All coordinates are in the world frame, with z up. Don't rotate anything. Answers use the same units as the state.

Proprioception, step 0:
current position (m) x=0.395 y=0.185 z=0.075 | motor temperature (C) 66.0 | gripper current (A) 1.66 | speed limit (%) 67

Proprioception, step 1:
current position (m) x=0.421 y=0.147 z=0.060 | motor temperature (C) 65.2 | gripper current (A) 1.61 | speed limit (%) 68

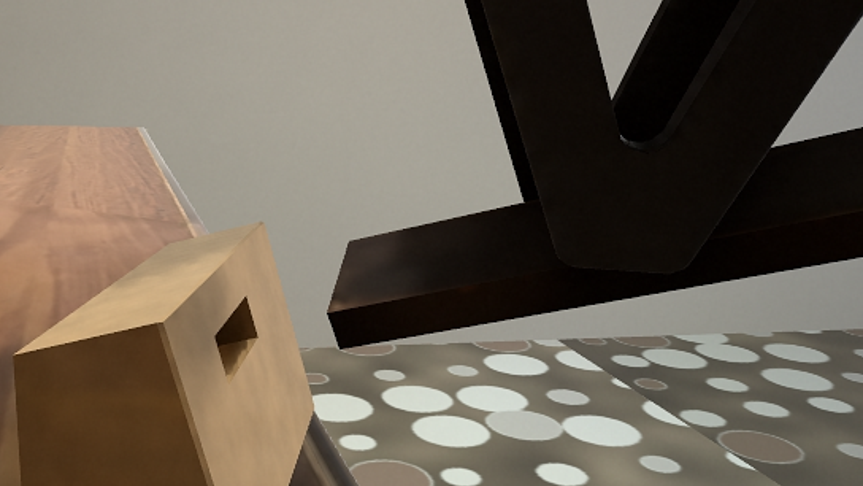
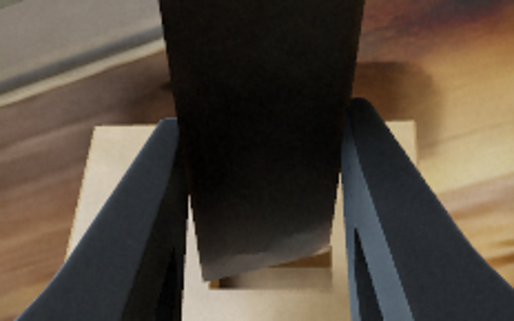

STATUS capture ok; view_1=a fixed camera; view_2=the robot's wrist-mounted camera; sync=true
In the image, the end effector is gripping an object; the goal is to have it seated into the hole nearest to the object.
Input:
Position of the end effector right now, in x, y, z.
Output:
x=0.421 y=0.147 z=0.060
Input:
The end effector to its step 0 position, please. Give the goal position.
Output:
x=0.395 y=0.185 z=0.075
